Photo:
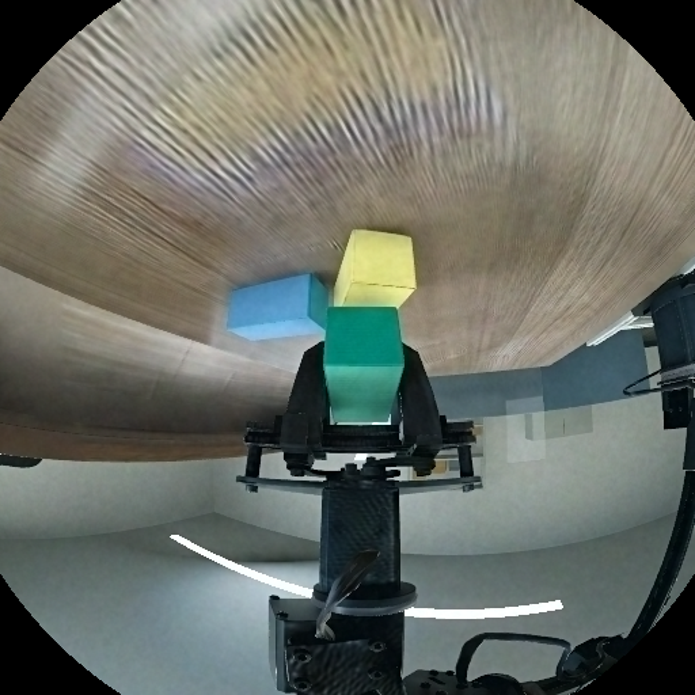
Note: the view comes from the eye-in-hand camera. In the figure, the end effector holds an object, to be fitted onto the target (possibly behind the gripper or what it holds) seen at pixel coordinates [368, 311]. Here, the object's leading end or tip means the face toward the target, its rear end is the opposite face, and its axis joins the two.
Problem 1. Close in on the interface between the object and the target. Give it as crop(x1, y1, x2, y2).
crop(270, 260, 500, 490)
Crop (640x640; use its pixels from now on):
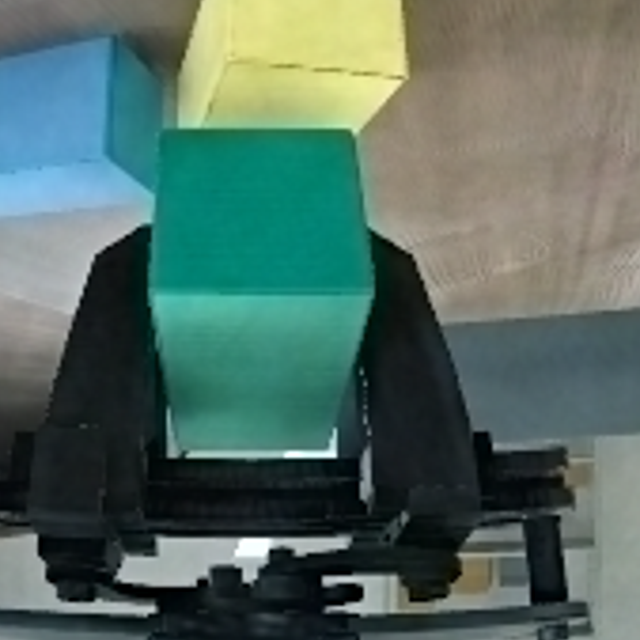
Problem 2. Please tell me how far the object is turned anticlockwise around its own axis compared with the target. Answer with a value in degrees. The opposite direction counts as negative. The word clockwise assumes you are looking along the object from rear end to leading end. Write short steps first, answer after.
Across its leading end, its midline runs from (171, 241) to (336, 241)
Matched to the target, that would run from (171, 232) to (333, 250)
So it's rolled about 11° anticlockwise
=> +11
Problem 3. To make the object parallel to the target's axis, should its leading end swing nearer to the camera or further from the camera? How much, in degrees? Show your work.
If it were straight, the object would be seen about 75° from end-on
It's seen about 55° from end-on
Its rear end leans 75 - 55 = 20° nearer to the camera, so its leading end points further from the camera
=> 20° nearer
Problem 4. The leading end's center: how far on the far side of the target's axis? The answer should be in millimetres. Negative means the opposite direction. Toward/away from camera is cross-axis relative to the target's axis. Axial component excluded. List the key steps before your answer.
Leading end at (254, 241), target at (273, 143)
Gap along the axis ≈ 17.9 mm
Pushed straight on, it lands at (252, 147)
Its miss has a component of 3.9 px further from the camera
Scale that way ≈ 2.0 px/mm
Offset = 3.9 / 2.0 = 2.0 mm
=> +2.0
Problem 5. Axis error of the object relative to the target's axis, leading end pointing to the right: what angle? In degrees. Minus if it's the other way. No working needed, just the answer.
0
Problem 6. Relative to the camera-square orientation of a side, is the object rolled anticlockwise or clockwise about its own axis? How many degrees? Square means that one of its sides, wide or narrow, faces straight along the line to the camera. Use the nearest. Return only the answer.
1° clockwise
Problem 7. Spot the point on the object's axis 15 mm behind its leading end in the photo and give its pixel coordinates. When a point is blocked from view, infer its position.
(254, 315)
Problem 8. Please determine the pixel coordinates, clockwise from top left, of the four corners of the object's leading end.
(157, 124), (356, 125), (321, 323), (180, 323)
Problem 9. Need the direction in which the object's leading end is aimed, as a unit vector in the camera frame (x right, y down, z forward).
[0.02, -0.82, 0.57]
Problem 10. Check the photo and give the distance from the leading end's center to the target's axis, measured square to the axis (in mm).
4.2
